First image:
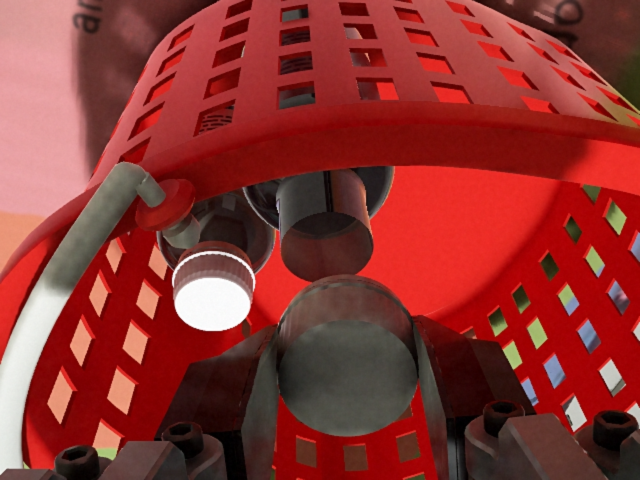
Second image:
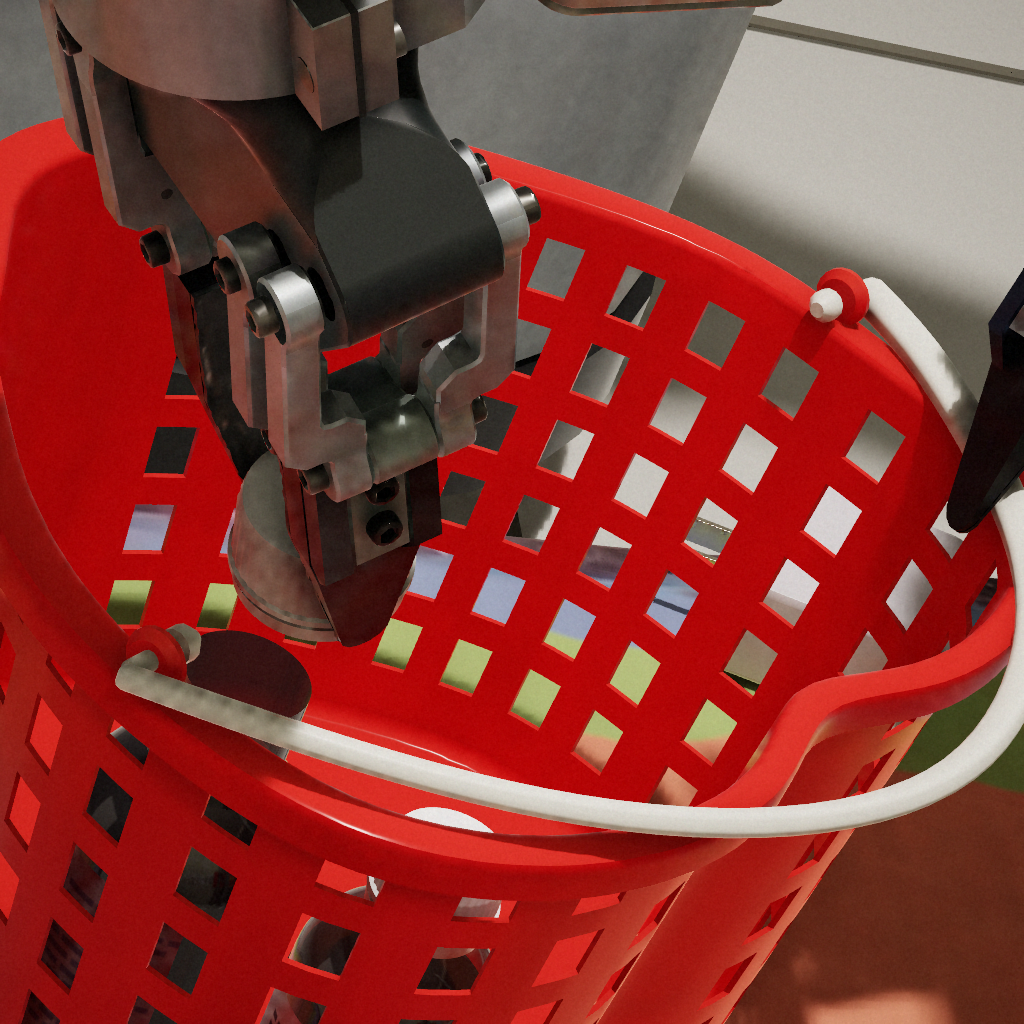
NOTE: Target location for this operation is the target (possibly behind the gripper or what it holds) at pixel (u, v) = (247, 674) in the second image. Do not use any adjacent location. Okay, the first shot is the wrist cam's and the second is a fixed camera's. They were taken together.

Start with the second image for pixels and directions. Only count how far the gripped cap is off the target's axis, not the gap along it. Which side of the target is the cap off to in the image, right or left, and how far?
Right, 5.0 mm
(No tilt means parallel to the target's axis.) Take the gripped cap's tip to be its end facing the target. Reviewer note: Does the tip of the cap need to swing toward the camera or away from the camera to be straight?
The tip needs to swing 13.5° toward the camera.
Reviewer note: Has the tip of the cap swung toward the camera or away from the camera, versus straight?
The tip has swung 13.5° away from the camera.
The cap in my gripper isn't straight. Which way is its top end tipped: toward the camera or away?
Toward the camera.
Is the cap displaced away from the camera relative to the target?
Yes
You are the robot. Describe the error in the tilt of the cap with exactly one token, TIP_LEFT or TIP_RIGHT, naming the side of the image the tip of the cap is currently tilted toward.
TIP_RIGHT
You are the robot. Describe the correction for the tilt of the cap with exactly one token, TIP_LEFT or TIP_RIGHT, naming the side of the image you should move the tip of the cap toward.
TIP_LEFT
